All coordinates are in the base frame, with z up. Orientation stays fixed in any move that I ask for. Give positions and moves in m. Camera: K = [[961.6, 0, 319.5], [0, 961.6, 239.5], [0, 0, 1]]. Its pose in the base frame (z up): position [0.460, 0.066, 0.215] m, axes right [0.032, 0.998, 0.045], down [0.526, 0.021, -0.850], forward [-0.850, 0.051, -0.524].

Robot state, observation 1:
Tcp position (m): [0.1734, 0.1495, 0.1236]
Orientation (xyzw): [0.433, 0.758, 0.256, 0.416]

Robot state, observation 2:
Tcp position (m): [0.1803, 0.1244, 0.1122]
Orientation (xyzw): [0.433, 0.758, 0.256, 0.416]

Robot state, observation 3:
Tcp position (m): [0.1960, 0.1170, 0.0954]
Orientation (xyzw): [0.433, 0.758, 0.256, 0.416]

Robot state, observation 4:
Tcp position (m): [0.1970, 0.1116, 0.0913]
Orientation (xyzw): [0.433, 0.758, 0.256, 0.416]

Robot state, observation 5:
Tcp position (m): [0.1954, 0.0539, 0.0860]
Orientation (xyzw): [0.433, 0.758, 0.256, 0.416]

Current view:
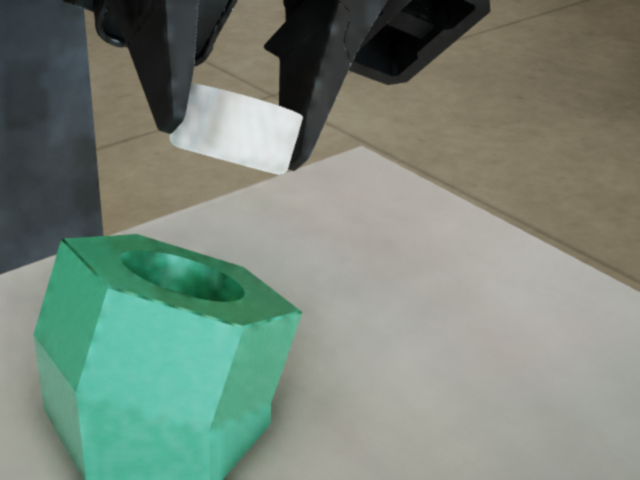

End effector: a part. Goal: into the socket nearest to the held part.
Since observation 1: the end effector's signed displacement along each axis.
[0.0220, -0.0956, -0.0376]
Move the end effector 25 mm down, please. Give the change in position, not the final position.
[0.0000, 0.0000, -0.0250]
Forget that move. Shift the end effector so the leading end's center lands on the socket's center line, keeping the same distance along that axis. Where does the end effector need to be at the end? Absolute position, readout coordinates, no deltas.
[0.2032, 0.0521, 0.0893]
